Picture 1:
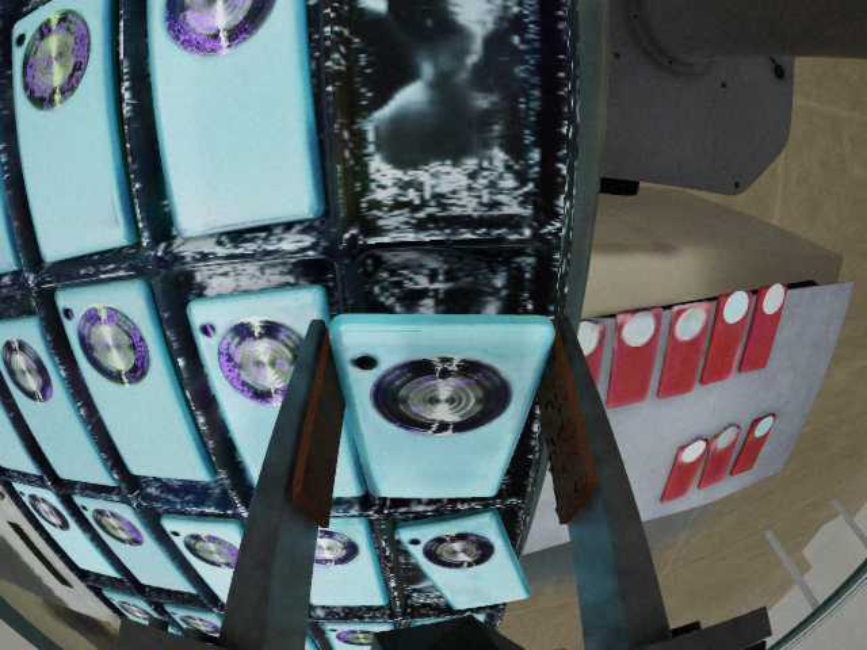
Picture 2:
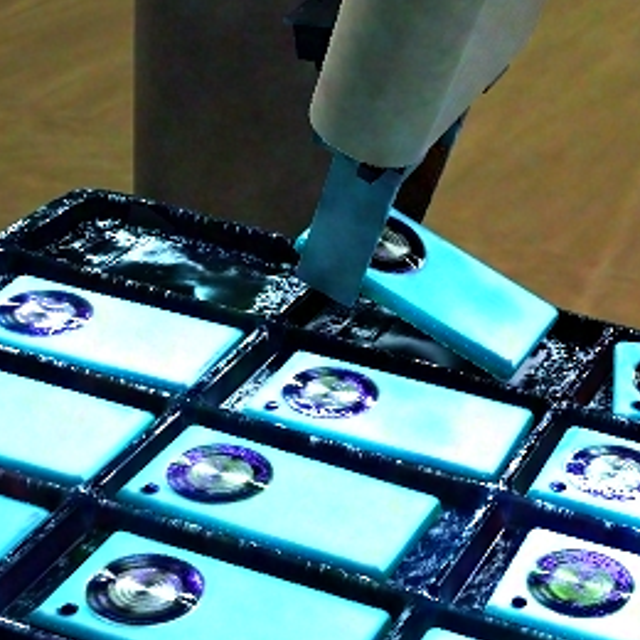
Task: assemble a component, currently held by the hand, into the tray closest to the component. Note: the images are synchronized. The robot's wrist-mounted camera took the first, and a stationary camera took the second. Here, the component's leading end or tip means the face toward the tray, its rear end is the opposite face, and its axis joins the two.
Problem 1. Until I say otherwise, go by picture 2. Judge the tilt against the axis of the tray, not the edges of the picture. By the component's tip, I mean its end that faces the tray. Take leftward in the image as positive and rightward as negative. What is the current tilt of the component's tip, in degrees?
16°
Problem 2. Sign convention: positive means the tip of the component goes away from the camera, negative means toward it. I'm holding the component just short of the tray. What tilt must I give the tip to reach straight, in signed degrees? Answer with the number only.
-11
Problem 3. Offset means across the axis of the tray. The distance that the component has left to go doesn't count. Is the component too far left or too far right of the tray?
left
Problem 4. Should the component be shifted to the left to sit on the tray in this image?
No
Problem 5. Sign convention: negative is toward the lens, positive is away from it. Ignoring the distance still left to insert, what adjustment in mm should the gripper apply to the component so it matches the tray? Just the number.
5.3
